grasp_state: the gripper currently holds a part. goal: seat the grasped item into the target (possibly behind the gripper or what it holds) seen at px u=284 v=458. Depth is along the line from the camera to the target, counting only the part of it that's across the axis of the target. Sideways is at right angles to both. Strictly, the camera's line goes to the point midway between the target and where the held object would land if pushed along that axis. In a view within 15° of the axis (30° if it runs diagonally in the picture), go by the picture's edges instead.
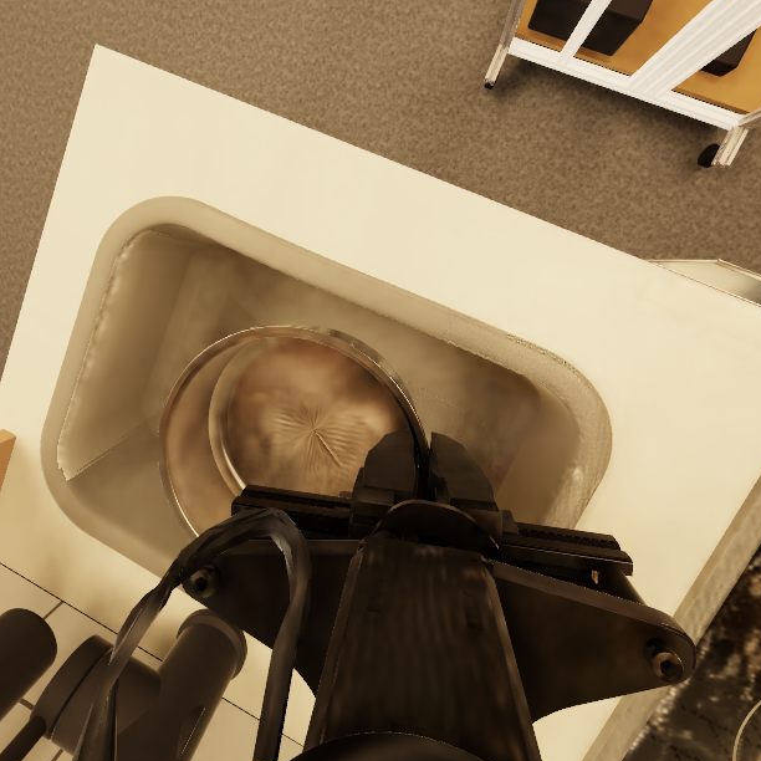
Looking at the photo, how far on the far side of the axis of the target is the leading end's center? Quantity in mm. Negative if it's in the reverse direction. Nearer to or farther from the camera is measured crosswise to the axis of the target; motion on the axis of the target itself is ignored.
-26
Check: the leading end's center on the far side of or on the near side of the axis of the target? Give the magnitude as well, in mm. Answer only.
26 mm to the near side
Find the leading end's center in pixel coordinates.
[314, 428]
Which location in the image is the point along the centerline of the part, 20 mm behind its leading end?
[296, 453]
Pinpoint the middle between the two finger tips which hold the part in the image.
[420, 460]
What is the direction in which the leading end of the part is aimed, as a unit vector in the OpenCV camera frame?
[0.16, -0.09, 0.98]
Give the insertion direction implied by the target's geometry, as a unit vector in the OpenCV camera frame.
[0.16, -0.08, 0.98]
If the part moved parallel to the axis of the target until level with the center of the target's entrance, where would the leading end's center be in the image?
[320, 419]
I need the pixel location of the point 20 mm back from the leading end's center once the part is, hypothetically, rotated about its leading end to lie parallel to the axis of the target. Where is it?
[296, 453]
